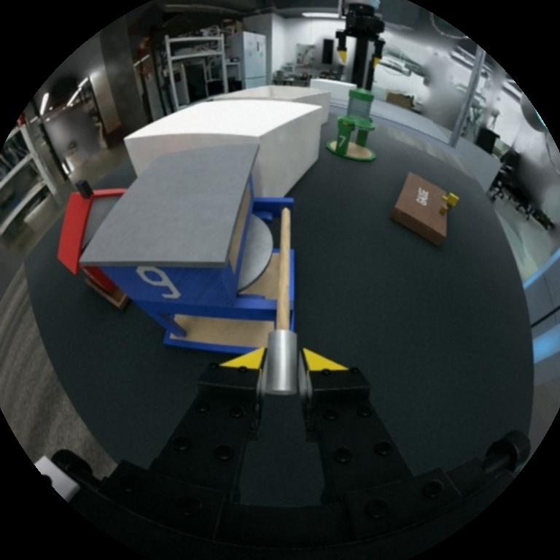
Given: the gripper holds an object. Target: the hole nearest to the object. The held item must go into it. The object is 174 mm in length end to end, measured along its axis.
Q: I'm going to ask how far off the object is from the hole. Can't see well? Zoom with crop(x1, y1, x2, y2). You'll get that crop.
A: crop(240, 170, 340, 270)
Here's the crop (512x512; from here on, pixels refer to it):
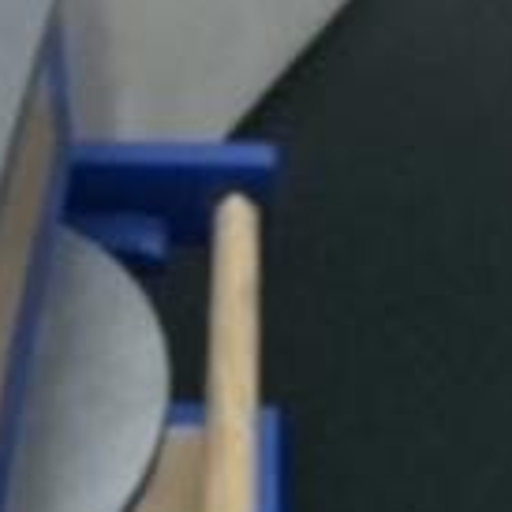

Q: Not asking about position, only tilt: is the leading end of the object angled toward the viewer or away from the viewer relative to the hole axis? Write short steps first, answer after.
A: Leading end at (236, 201)
50 mm back along its center line: (232, 357)
If it were straight, that would be at (230, 381)
The difference has a component of 22.7 px toward the viewer
At about 3.9 px/mm, that's 22.7 / 3.9 = 5.8 mm
Its back end leans asin(5.8 / 50) = 7° that way, so its leading end points away from the viewer
Answer: away

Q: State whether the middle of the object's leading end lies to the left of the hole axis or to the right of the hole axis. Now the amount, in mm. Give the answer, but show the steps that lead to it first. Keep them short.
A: Leading end at (236, 201), hole at (220, 206)
Gap along the axis ≈ 3.4 mm
Pushed straight in, it lands at (236, 191)
Its miss has a component of 15.4 px to the right
Scale that way ≈ 4.82 px/mm
Offset = 15.4 / 4.82 = 3.2 mm
Answer: right, 3.2 mm

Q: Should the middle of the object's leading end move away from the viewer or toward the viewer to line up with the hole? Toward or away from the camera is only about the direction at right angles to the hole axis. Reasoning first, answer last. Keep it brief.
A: Leading end at (236, 201), hole at (220, 206)
Gap along the axis ≈ 3.4 mm
Pushed straight in, it lands at (236, 191)
Its miss has a component of 16.3 px toward the viewer
Scale that way ≈ 3.69 px/mm
Offset = 16.3 / 3.69 = 4.4 mm
Answer: away

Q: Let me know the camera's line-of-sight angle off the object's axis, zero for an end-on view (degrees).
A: 32 degrees

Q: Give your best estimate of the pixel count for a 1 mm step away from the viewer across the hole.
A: 3.6

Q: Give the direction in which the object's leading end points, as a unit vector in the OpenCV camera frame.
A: [0.03, -0.78, 0.63]
